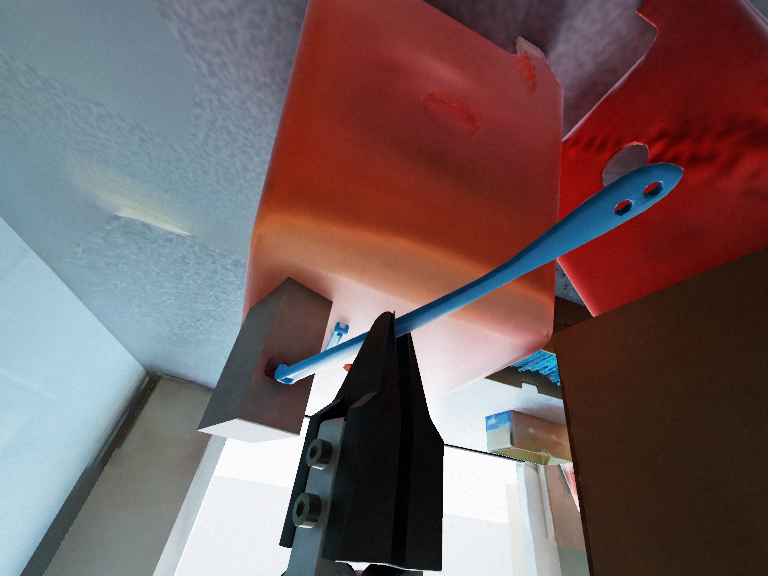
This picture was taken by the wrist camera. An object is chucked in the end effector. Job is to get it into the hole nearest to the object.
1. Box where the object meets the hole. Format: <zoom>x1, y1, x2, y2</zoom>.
<zoom>230, 320, 330, 420</zoom>
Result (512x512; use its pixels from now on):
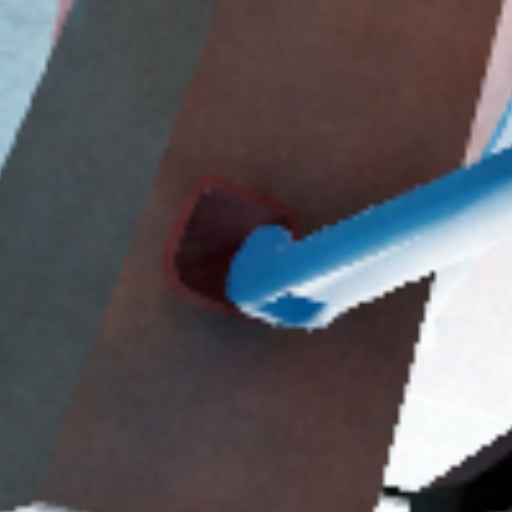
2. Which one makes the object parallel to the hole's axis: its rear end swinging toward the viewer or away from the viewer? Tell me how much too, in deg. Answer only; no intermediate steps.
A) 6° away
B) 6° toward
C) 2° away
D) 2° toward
B
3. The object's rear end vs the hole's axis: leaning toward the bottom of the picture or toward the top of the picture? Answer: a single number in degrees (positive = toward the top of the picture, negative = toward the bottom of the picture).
3
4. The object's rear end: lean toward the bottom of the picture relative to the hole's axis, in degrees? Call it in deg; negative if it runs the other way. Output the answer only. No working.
-3
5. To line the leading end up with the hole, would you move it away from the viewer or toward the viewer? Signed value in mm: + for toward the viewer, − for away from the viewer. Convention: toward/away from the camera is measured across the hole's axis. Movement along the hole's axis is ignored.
1
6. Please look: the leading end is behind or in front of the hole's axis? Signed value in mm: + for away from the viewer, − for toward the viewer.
1
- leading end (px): (266, 290)
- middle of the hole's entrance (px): (233, 250)
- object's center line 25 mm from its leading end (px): (441, 197)
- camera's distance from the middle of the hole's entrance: 15.1 cm
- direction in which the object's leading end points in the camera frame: [-0.72, 0.44, 0.54]
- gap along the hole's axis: 1 mm
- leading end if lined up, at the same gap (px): (240, 247)
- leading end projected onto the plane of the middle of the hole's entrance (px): (259, 293)
